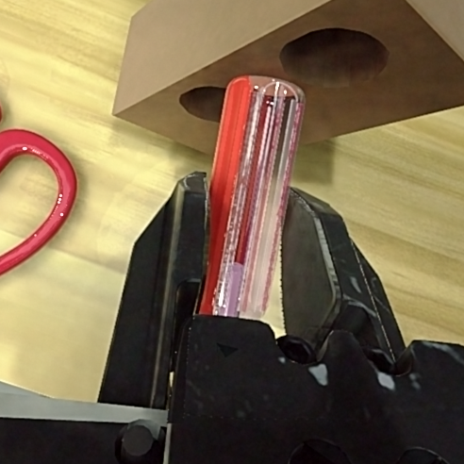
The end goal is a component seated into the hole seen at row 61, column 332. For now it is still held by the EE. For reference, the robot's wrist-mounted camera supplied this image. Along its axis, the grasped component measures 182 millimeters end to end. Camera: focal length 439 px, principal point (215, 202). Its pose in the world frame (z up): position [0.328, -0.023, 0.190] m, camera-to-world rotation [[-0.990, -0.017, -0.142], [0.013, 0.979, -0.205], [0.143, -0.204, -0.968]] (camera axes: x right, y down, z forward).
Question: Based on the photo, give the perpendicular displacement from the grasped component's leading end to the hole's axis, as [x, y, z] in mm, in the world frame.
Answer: [-13.0, 2.0, 13.4]
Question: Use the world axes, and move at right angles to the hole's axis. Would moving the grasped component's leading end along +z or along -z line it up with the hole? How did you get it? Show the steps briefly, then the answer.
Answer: Move right ≈ 16.3 mm, along [-0.95, 0.14, 0.27]
Move farther from the camera ≈ -9.3 mm, along [-0.27, 0.04, -0.96]
z: 16.3 × 0.27 + -9.3 × -0.96 = 13.3 mm
Answer: +z
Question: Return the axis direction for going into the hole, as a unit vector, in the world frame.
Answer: [-0.15, -0.99, 0.00]
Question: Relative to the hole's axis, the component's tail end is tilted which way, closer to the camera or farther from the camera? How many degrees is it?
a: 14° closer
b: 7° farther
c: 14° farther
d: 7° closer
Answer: c
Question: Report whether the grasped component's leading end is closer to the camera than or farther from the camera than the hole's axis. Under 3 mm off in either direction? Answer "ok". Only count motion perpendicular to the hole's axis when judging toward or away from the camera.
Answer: farther
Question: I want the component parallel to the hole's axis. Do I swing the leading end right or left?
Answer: left
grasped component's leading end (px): (267, 84)
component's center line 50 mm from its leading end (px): (236, 260)
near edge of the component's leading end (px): (265, 73)
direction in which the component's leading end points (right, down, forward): [0.17, -0.98, -0.03]
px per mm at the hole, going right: 4.1
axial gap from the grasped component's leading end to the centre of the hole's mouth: 2.4 mm
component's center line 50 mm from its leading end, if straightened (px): (246, 263)
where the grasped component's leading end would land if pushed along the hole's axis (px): (268, 76)
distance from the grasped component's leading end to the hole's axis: 18.8 mm
